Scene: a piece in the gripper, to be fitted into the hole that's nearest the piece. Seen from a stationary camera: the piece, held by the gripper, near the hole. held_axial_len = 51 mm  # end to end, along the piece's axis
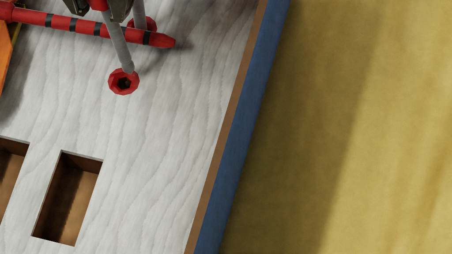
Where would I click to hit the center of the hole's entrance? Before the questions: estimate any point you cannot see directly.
(123, 81)
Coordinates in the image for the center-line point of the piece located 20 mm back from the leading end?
(117, 37)
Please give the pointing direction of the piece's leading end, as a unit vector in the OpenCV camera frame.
[0.14, 0.50, 0.85]
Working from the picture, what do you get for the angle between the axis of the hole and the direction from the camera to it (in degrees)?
29
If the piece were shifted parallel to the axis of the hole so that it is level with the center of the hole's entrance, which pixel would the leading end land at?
(131, 77)
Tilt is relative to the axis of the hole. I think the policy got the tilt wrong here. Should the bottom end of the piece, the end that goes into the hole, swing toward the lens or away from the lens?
away
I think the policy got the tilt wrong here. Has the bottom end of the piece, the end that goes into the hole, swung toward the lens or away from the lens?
toward
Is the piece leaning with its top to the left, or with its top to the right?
Top to the left
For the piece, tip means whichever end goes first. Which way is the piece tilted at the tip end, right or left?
Right
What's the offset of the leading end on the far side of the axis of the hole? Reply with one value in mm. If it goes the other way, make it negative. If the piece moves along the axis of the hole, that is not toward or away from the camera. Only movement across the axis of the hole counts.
+1
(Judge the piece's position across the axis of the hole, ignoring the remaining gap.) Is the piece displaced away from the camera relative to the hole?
Yes
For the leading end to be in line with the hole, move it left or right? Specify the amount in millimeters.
3 mm left
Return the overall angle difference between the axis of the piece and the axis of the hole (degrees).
8
